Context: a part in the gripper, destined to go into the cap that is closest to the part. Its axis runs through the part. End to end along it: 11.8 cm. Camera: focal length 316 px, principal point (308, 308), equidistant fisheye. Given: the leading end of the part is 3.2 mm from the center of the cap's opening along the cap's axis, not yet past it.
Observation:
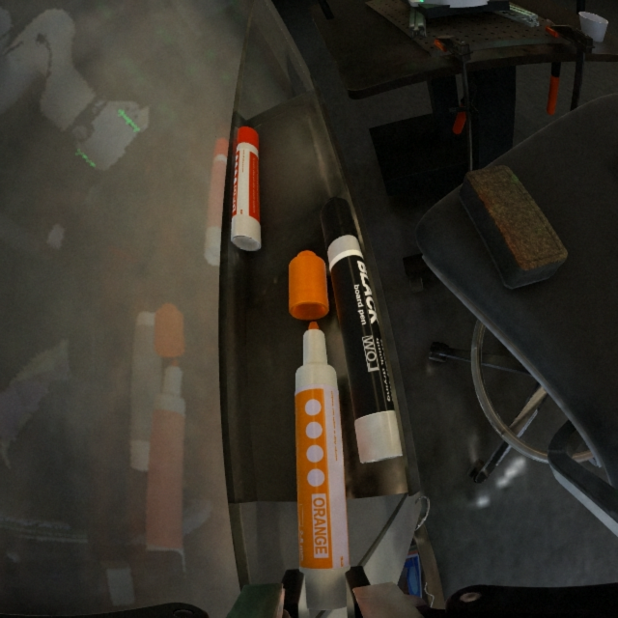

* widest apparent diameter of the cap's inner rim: 31 px
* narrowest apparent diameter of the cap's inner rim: 15 px

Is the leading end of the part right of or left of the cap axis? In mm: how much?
right, 1.8 mm
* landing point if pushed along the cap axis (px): (313, 316)

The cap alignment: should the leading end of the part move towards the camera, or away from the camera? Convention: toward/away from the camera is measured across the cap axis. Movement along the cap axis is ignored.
towards

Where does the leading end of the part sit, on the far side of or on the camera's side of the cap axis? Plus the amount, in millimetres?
far side, 4.9 mm

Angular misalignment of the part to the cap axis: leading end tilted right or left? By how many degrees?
0.0°

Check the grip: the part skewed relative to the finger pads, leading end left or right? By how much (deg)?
right, 1.6°
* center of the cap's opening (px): (308, 311)
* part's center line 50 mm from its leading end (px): (316, 429)
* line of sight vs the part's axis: 54.1°
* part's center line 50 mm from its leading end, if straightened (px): (316, 434)

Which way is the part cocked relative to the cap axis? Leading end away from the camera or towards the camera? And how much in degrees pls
away, 10.3°

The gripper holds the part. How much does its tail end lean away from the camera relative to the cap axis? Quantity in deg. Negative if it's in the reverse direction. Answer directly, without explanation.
-10.3
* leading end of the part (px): (313, 322)
